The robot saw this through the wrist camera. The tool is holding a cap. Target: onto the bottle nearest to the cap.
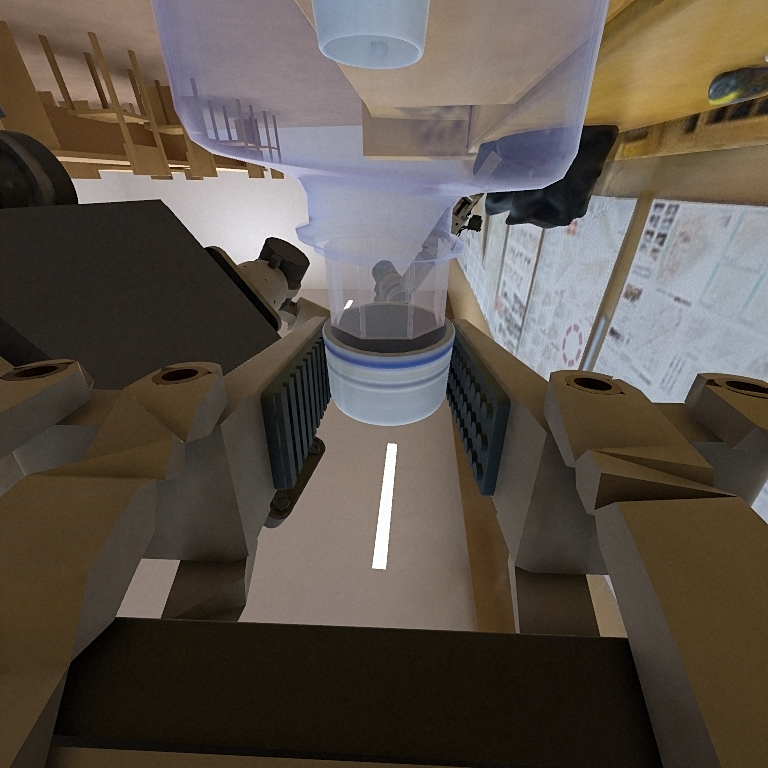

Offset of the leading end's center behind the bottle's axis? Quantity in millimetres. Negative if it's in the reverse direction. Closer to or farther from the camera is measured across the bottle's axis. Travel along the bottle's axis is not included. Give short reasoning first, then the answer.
Leading end at [388, 325], bottle at [388, 317]
Gap along the axis ≈ 2.6 mm
Pushed straight on, it lands at [388, 315]
Its miss has a component of 2.2 px away from the viewer
Scale that way ≈ 1.4 px/mm
Offset = 2.2 / 1.4 = 1.6 mm
Answer: +1.6

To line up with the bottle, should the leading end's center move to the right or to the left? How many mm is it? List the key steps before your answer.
Leading end at [388, 325], bottle at [388, 317]
Gap along the axis ≈ 2.6 mm
Pushed straight on, it lands at [388, 315]
Its miss has a component of 0.1 px to the right
Scale that way ≈ 3.98 px/mm
Offset = 0.1 / 3.98 = 0.0 mm
Answer: 0.0 mm

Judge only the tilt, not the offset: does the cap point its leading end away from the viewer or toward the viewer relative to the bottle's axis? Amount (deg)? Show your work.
Leading end at [388, 325]
20 mm back along its center line: [388, 388]
If it were straight, that would be at [389, 390]
The difference has a component of 1.6 px away from the viewer
At about 1.86 px/mm, that's 1.6 / 1.86 = 0.9 mm
Its tail end leans asin(0.9 / 20) = 3° that way, so its leading end points toward the viewer
Answer: toward, 3 deg

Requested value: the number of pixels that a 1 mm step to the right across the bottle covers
4.0

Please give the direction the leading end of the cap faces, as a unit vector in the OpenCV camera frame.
[0.00, -0.83, -0.56]
